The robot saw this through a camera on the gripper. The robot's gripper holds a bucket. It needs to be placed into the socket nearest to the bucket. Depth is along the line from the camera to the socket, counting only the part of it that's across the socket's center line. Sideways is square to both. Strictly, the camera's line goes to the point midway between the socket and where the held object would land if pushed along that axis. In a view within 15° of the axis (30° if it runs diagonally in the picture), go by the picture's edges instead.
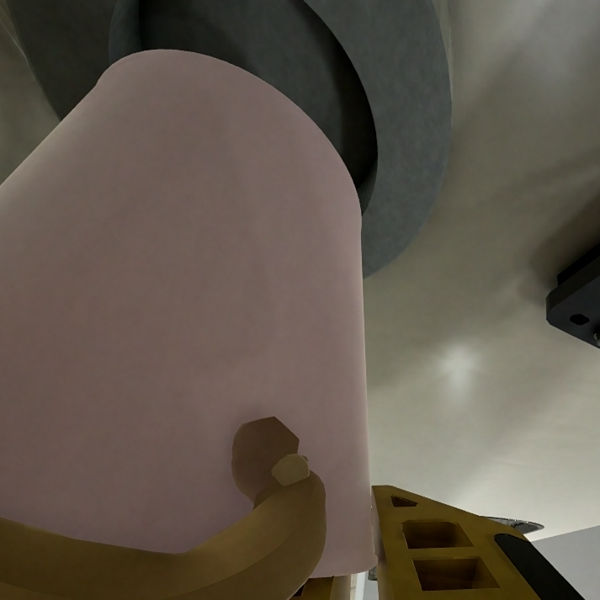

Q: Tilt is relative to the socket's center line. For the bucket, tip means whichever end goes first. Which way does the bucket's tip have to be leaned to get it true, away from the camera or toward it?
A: Away
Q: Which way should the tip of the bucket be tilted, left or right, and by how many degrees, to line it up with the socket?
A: Right, 3 degrees
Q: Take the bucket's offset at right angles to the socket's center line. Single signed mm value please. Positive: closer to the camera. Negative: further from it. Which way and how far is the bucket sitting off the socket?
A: 1.8
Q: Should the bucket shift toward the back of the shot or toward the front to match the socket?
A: Toward the back
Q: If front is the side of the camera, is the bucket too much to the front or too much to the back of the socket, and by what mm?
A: Too much to the front, 1.8 mm.
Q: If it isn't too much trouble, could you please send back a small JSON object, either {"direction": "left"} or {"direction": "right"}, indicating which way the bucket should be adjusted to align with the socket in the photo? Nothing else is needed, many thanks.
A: {"direction": "left"}
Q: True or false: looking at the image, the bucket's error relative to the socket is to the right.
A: True
